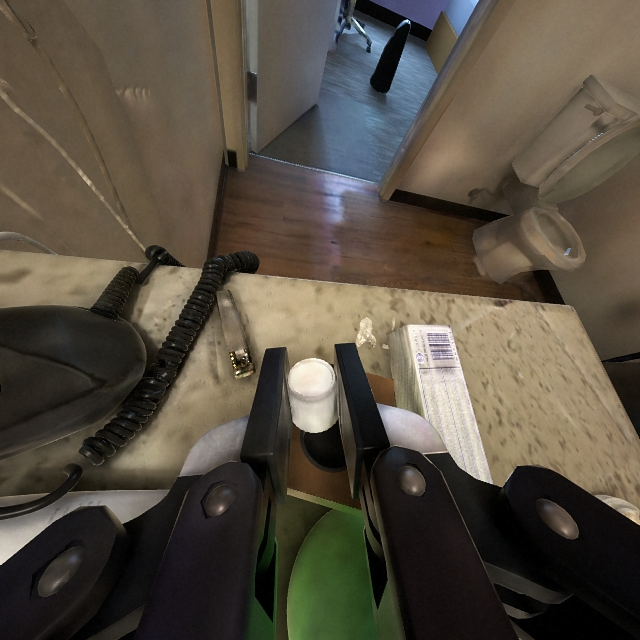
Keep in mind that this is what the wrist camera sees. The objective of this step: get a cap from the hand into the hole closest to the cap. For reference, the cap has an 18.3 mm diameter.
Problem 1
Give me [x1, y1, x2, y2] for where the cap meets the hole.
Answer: [220, 330, 390, 500]
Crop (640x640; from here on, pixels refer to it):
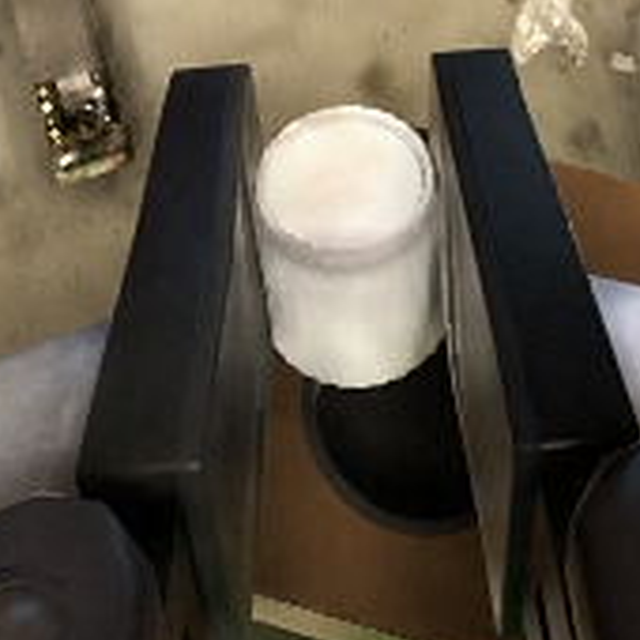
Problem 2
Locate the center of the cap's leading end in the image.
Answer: (356, 293)
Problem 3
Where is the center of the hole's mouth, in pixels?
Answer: (420, 397)
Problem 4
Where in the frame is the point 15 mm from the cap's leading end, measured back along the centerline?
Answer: (349, 206)
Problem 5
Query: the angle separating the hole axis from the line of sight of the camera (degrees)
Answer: 17 degrees
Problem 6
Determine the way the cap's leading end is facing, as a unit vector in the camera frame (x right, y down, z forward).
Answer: [0.03, 0.74, 0.67]
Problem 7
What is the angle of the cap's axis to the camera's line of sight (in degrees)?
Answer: 27 degrees
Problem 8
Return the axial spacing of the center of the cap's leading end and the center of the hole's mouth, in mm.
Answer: 5.9 mm
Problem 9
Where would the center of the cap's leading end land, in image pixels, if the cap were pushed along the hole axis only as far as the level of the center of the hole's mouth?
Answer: (352, 315)
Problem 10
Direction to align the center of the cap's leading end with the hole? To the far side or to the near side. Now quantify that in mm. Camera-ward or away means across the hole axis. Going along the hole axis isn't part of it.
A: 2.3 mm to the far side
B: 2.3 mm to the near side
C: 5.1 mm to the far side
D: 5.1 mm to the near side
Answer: D
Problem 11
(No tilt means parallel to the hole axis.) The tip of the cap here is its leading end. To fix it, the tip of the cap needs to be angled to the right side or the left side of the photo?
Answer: It needs to be angled to the left side.
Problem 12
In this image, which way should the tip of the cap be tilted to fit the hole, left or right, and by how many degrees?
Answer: Left, 8 degrees
